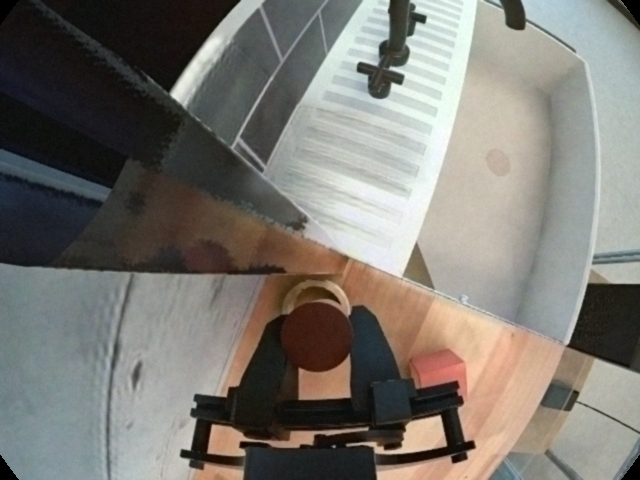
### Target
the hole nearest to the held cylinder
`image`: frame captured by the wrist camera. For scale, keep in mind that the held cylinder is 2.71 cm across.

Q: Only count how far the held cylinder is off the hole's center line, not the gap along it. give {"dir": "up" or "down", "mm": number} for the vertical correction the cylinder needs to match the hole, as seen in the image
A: {"dir": "up", "mm": 3.5}

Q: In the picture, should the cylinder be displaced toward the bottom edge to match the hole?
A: No

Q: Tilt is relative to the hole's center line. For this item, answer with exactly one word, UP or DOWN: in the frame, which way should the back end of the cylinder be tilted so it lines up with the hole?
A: DOWN

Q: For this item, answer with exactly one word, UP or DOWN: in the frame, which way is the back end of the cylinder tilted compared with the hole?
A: UP

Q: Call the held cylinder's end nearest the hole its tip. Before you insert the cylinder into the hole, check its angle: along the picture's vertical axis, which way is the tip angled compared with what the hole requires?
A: Down

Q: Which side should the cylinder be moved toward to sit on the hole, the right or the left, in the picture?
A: left

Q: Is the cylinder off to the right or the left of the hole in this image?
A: The right

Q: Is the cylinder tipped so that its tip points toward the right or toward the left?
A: Its tip points toward the left.
